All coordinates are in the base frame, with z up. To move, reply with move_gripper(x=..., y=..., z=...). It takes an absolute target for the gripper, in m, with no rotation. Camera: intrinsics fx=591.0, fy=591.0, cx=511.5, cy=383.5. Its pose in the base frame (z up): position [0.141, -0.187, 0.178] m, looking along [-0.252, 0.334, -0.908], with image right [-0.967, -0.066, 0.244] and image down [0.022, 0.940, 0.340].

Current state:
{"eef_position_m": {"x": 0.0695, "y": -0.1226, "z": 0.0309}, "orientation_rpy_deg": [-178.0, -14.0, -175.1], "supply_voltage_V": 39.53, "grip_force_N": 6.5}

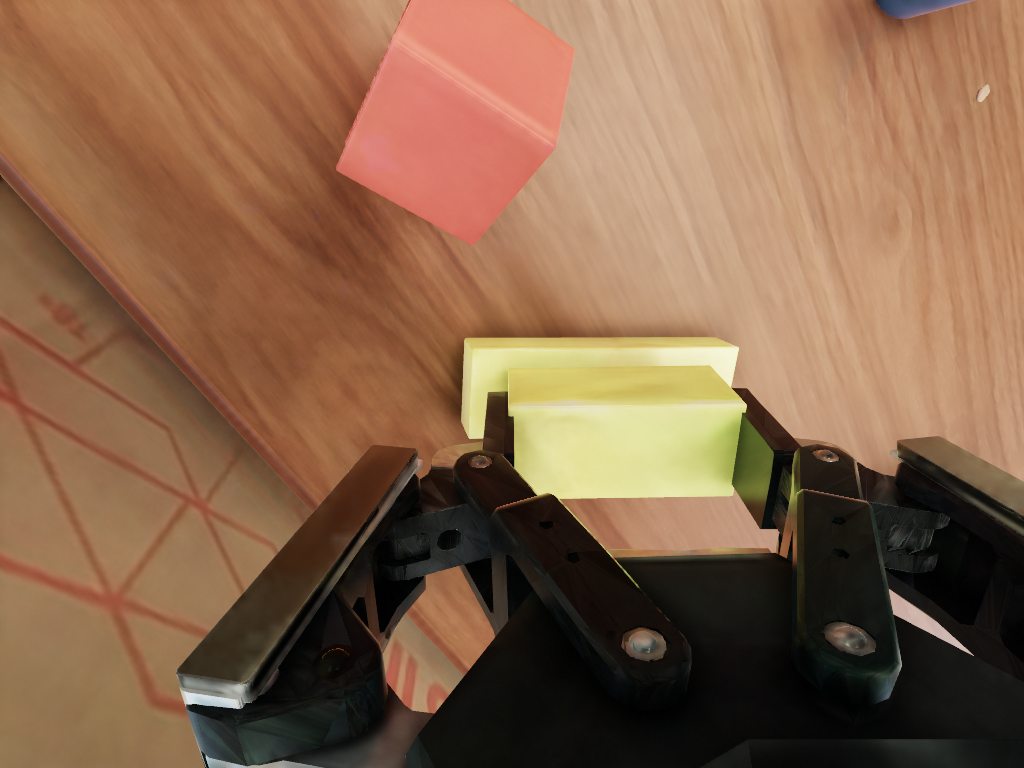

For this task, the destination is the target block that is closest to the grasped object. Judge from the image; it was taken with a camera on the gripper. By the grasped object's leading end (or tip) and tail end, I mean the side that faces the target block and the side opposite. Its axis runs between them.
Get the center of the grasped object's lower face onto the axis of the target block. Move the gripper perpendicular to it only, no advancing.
move_gripper(x=0.0656, y=-0.1244, z=0.0309)
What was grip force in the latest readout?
6.5 N
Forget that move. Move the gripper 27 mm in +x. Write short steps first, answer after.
Now at {"x": 0.0695, "y": -0.1226, "z": 0.0309}
Move by {"x": 0.0270, "y": 0.0000, "z": 0.0000}
x: 0.0695 + 0.0270 = 0.0965
y: -0.1226 + 0.0000 = -0.1226
z: 0.0309 + 0.0000 = 0.0309
=> move_gripper(x=0.0965, y=-0.1226, z=0.0309)
